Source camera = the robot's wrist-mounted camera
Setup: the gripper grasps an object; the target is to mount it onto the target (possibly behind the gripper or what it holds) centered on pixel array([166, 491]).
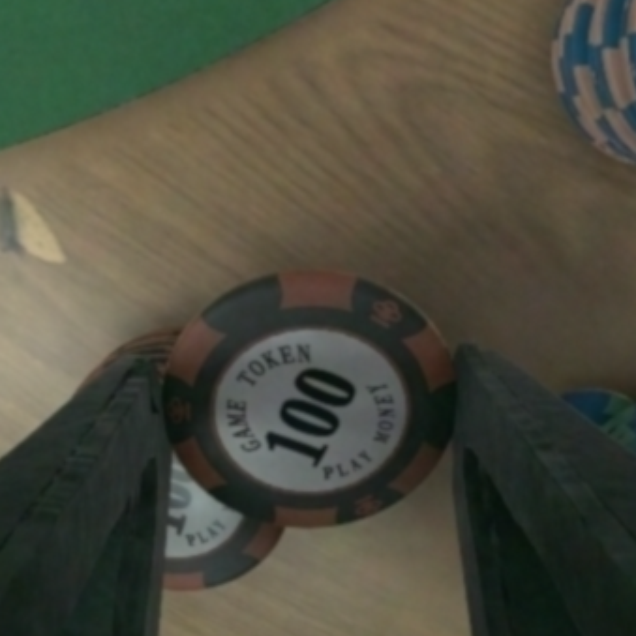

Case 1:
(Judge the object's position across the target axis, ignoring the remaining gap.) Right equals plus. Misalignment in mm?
17.3 mm
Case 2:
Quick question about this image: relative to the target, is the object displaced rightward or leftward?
It's displaced rightward.
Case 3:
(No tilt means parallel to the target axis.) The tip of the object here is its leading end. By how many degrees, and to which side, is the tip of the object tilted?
3° to the left
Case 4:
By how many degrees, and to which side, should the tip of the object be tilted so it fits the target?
3° to the right
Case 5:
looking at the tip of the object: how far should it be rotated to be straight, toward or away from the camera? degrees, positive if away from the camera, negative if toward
+10°
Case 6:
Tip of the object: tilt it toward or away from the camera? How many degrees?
Away, 10°
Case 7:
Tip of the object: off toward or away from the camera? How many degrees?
Toward, 10°
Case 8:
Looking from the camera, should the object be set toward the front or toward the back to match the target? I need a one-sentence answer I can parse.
It should be set toward the back.
